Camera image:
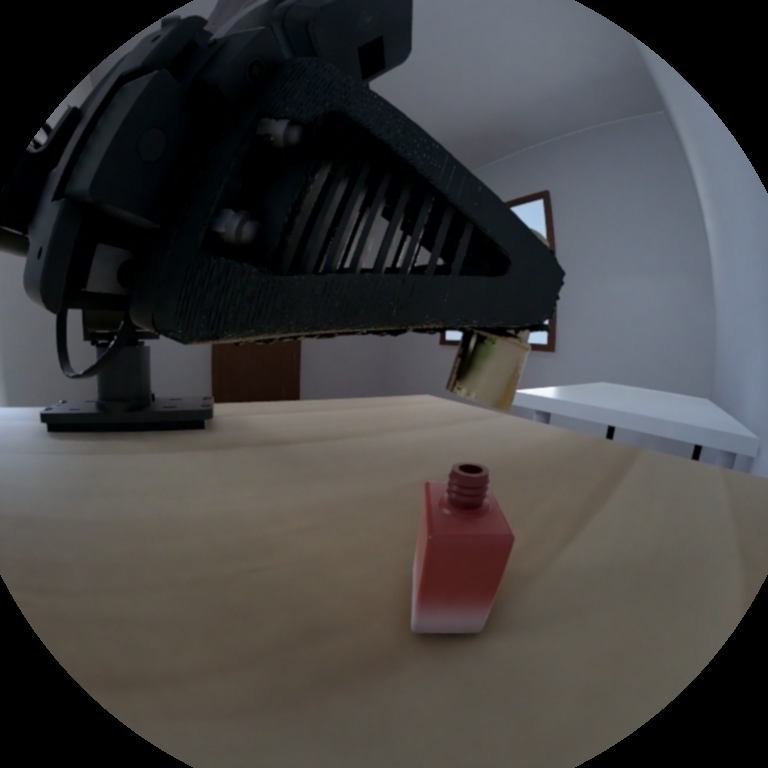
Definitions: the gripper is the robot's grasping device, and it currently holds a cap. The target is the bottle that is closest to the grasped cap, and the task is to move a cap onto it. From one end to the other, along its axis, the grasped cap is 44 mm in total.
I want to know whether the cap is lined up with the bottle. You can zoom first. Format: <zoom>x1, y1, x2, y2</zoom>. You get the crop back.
<zoom>370, 320, 580, 530</zoom>
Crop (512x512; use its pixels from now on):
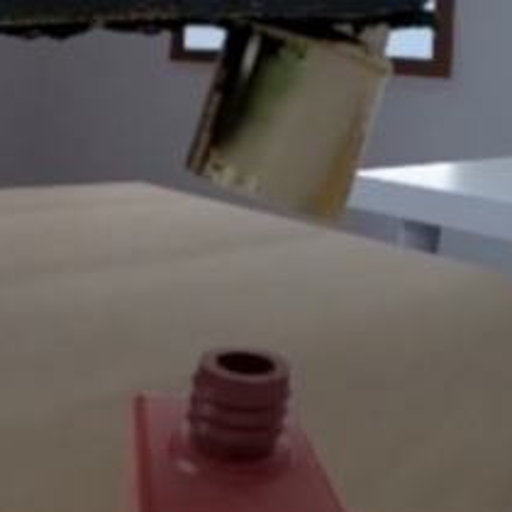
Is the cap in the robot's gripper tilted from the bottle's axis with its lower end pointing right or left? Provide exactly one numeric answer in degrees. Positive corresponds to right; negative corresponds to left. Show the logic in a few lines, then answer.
Lower end at (263, 191)
10 mm back along its center line: (293, 97)
If it were straight, that would be at (271, 93)
The difference has a component of 22.1 px right
At about 9.77 px/mm, that's 22.1 / 9.77 = 2.3 mm
Its top leans asin(2.3 / 10) = 13° that way, so its lower end points left
=> -13
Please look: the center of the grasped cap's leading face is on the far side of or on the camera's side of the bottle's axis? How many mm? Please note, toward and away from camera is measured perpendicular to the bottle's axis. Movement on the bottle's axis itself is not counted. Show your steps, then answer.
Lower end at (263, 191), bottle at (245, 363)
Gap along the axis ≈ 18.7 mm
Pushed straight on, it lands at (241, 362)
Its miss has a component of 0.3 px away from the camera
Scale that way ≈ 3.45 px/mm
Offset = 0.3 / 3.45 = 0.1 mm
=> Far side, 0.1 mm
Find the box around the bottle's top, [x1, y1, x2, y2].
[198, 345, 291, 382]
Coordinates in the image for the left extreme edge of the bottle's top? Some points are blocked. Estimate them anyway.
(198, 356)
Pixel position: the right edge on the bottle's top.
(292, 368)
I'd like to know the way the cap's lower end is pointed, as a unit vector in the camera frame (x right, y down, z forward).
[-0.28, 0.95, 0.15]
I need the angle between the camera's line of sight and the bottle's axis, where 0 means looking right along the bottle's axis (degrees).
68°
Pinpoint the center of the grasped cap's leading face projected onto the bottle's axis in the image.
(266, 192)
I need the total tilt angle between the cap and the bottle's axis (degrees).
13°
